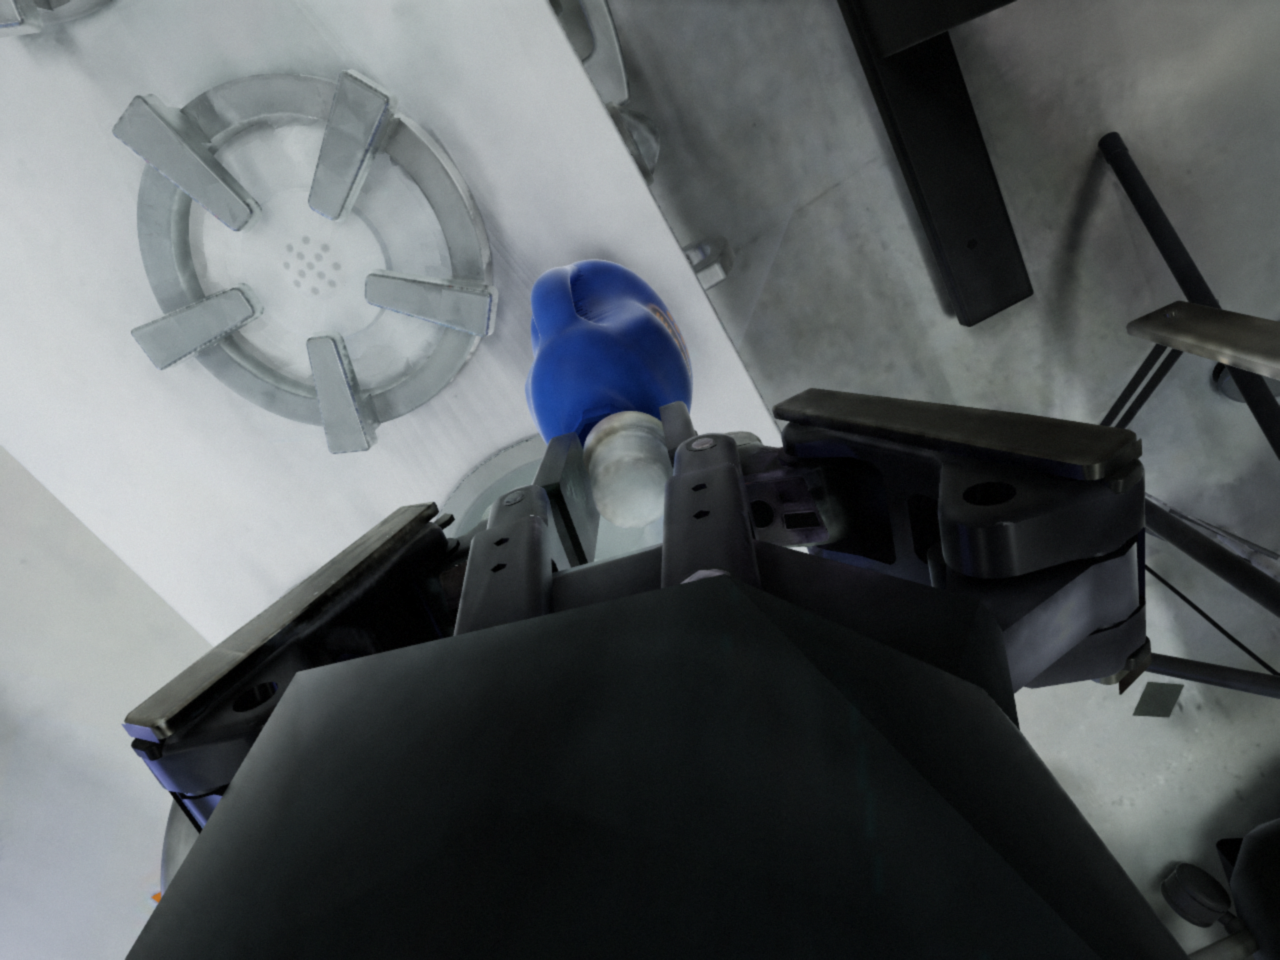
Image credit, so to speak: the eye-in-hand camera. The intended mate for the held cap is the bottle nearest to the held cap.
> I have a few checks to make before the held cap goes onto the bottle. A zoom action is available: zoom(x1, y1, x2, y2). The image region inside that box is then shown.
zoom(510, 340, 750, 580)
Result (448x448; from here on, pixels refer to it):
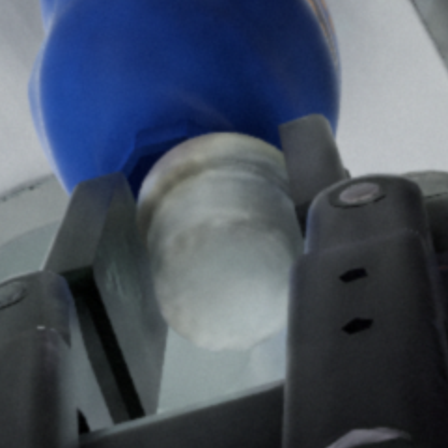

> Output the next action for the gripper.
Tilt the held cap's tail end 2° to the left, pivoting on its leading end. Shift the held cap 6.8 mm to the left. Then slide it straight on.

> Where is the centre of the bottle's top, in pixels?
(177, 201)

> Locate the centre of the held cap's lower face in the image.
(223, 212)

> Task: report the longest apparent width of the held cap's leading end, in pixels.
174 px

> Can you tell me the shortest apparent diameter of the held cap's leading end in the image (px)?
158 px

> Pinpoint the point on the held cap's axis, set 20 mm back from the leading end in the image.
(227, 275)

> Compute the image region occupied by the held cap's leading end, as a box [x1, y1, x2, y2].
[137, 131, 310, 289]

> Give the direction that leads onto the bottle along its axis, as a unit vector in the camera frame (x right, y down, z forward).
[0.00, -0.43, 0.90]

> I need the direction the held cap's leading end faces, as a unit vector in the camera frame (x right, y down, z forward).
[-0.03, -0.44, 0.90]

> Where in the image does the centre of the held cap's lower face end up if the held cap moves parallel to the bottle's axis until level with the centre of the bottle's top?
(224, 203)

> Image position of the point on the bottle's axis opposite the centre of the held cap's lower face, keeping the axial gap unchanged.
(176, 210)

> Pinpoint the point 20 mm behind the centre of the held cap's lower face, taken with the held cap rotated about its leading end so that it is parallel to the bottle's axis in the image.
(221, 273)
